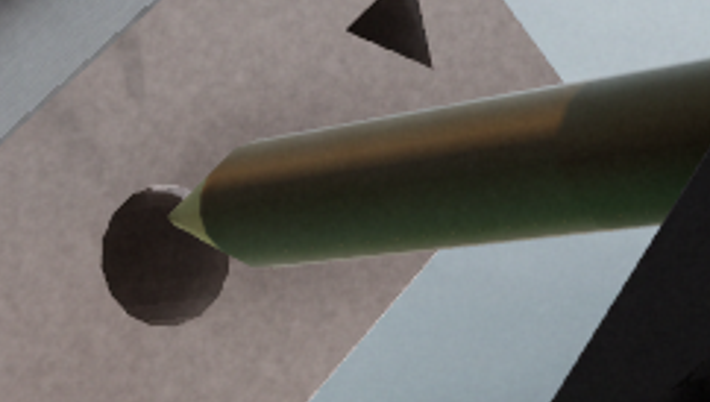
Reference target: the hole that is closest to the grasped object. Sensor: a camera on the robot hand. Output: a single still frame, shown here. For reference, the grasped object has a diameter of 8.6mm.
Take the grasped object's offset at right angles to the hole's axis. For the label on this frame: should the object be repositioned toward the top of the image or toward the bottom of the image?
Bottom
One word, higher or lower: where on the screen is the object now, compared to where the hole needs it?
higher
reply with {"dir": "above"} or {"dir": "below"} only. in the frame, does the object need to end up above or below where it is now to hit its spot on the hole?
{"dir": "below"}
